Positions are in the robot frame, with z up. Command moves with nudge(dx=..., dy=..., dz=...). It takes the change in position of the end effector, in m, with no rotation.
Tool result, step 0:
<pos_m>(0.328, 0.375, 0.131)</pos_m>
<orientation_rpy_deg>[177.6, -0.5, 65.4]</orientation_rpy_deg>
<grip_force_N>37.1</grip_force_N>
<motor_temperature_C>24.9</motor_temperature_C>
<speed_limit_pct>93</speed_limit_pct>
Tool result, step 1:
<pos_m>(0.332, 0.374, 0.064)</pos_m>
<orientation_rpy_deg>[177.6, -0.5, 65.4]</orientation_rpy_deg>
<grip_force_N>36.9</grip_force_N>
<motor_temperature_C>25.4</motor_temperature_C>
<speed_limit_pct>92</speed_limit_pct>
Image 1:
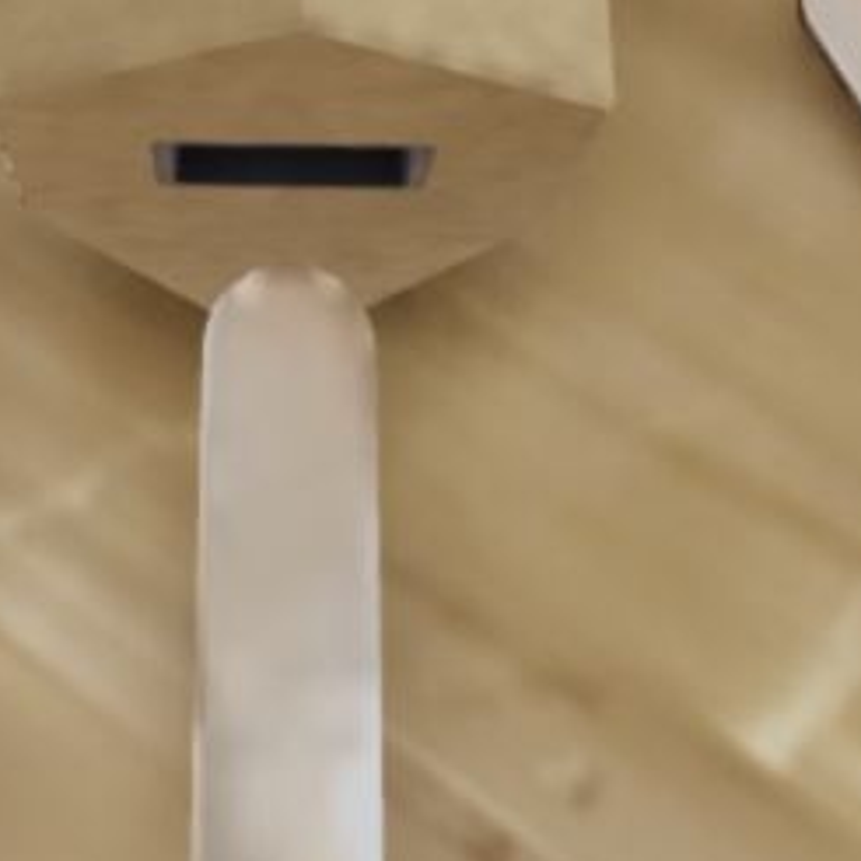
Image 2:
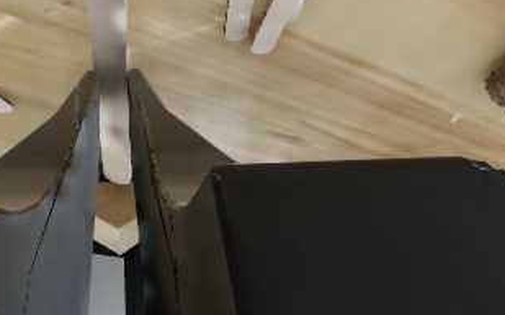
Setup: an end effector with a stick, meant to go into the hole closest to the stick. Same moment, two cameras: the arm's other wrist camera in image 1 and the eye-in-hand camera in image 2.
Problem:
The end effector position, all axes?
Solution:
(0.332, 0.374, 0.064)
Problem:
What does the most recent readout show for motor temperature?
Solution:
25.4 C
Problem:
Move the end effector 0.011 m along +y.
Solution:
nudge(dx=0.000, dy=0.011, dz=0.000)
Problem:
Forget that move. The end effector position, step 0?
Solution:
(0.328, 0.375, 0.131)
